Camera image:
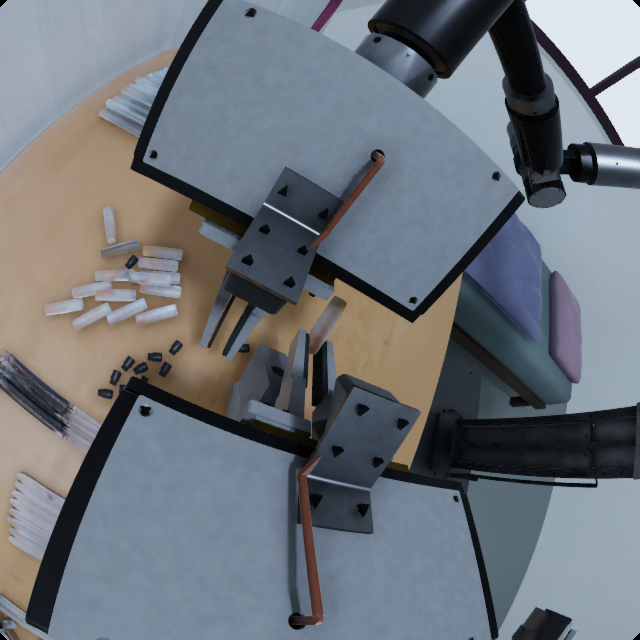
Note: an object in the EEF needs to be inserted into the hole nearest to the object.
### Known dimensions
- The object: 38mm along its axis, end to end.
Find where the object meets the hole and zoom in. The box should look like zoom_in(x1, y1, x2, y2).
zoom_in(250, 300, 380, 430)
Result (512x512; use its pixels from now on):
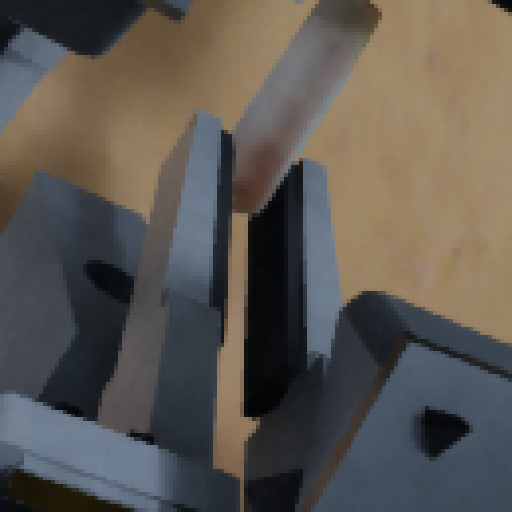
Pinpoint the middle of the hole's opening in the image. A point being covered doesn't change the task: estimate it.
[117, 283]
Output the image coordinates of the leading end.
[231, 198]
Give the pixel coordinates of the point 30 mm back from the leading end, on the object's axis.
[329, 43]
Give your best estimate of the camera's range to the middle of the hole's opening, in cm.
20.0 cm
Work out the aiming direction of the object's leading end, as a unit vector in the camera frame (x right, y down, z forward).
[-0.51, 0.81, 0.29]
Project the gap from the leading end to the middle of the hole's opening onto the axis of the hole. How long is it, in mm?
22.5 mm
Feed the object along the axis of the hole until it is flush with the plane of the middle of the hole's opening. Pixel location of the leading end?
[162, 310]
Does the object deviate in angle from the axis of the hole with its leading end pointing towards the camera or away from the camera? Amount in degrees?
away, 7°
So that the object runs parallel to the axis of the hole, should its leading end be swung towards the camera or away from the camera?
towards
